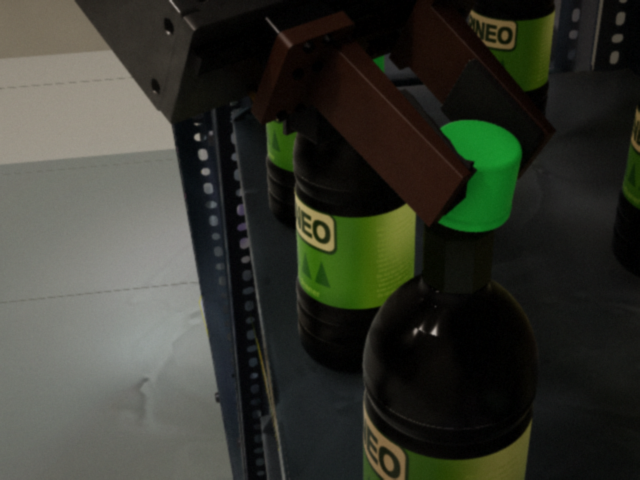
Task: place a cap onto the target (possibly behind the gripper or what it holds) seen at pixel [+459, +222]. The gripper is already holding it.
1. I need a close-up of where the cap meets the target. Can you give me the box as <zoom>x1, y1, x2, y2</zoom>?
<zoom>380, 110, 540, 270</zoom>
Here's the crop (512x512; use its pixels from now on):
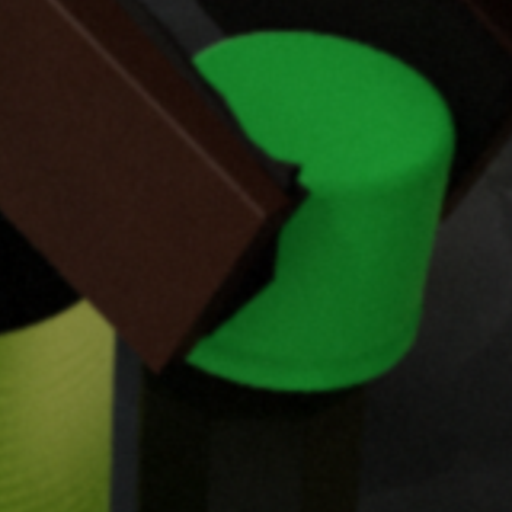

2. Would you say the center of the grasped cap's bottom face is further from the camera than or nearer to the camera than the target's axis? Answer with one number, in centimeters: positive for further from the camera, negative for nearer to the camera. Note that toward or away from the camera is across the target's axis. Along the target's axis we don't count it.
0.23

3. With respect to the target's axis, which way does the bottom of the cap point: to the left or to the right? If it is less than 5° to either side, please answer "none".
left

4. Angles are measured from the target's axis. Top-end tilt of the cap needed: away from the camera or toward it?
The top end needs tilting 5° away from the camera.
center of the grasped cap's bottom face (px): (273, 301)
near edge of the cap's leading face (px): (266, 389)
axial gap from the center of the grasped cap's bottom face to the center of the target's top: 0.60 cm
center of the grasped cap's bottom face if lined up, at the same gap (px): (256, 311)
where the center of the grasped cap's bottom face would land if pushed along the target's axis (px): (270, 349)
